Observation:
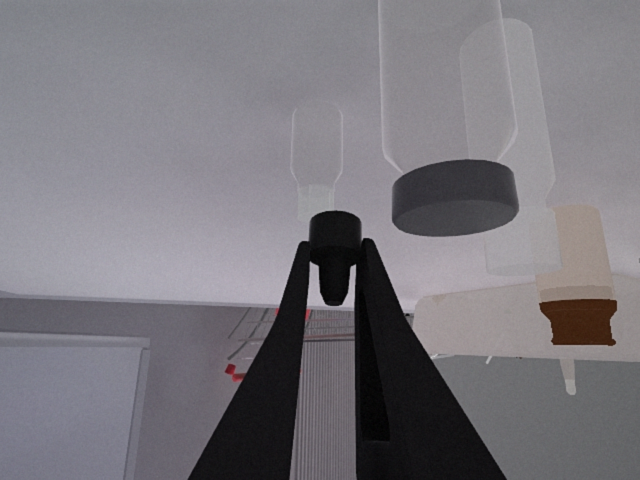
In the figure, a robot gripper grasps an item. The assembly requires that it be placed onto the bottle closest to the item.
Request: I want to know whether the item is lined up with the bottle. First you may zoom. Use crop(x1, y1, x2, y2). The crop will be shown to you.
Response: crop(260, 200, 420, 360)
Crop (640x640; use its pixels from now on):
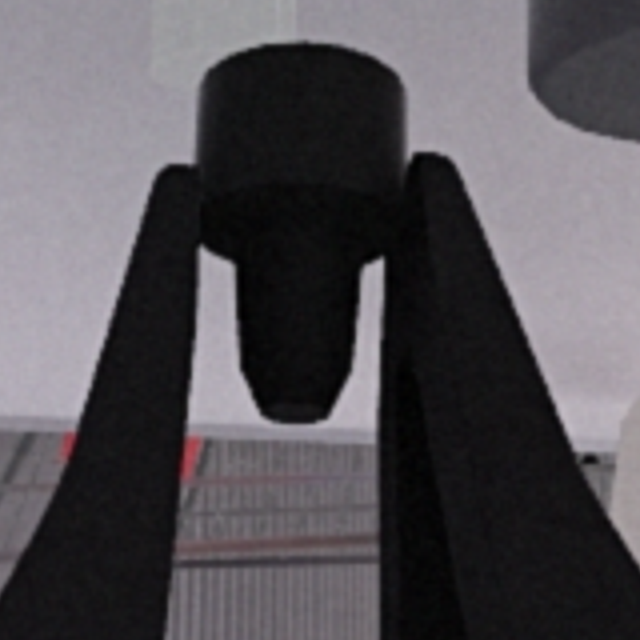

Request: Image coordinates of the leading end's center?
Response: (301, 95)

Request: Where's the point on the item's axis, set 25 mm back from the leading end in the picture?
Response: (299, 365)

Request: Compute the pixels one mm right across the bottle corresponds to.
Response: 10.9

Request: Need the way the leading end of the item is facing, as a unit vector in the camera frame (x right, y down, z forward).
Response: [0.02, -0.89, 0.46]

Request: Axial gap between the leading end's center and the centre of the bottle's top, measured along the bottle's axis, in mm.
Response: 3.6 mm

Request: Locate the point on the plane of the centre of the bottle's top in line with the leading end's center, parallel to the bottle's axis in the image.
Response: (301, 56)

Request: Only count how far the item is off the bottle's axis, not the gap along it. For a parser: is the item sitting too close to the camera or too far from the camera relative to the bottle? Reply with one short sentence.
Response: It is too close to the camera.

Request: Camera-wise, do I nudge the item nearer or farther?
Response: farther

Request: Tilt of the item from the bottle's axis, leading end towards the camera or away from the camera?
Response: Away

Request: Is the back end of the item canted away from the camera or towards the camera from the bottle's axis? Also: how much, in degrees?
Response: Towards, 12 degrees
